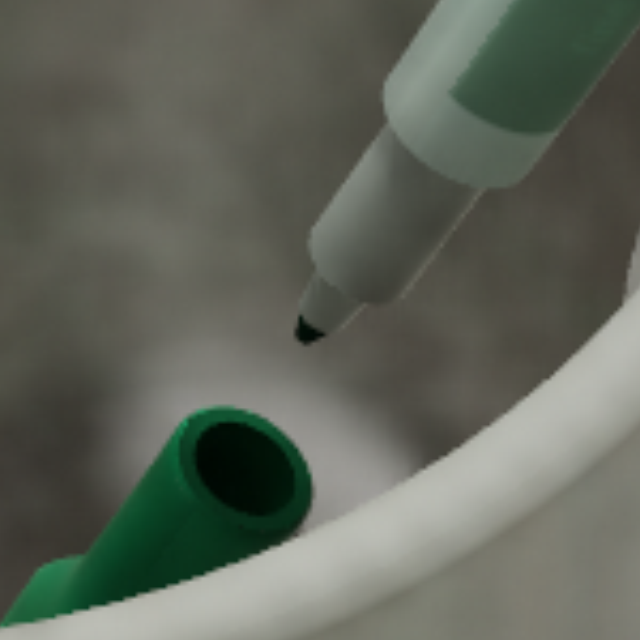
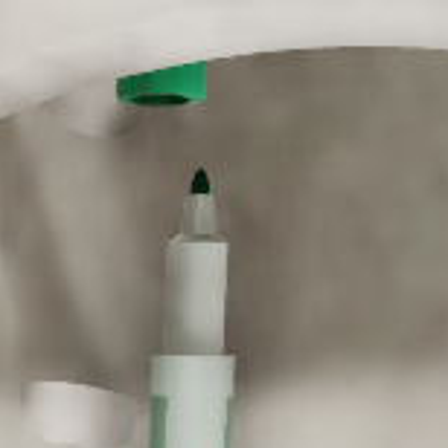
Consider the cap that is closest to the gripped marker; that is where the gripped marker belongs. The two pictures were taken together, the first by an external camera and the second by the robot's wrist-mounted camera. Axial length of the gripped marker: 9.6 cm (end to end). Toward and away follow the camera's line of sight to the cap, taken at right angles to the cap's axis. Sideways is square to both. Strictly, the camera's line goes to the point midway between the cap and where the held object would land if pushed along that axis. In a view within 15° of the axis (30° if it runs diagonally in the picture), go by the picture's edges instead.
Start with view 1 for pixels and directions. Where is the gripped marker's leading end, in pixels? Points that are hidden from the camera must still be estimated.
(300, 340)

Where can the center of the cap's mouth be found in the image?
(244, 468)

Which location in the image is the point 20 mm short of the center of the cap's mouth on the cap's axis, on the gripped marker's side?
(382, 284)

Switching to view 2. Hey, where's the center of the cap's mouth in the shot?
(160, 99)

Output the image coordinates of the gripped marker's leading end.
(200, 168)

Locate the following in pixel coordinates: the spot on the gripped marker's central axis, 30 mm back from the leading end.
(189, 424)

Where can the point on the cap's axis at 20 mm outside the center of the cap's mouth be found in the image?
(150, 277)

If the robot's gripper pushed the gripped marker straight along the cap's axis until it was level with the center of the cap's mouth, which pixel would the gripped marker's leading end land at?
(204, 102)

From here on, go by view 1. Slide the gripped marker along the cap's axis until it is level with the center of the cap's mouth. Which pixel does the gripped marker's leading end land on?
(253, 405)

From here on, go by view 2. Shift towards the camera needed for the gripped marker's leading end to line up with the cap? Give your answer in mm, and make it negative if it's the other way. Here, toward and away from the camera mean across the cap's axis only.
2

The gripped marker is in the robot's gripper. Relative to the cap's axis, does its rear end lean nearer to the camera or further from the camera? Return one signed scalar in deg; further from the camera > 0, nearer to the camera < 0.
1

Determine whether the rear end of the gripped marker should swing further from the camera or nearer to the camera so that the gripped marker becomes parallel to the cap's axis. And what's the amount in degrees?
nearer, 1 degree

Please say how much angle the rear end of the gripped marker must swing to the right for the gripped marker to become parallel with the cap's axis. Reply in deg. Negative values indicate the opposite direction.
-1
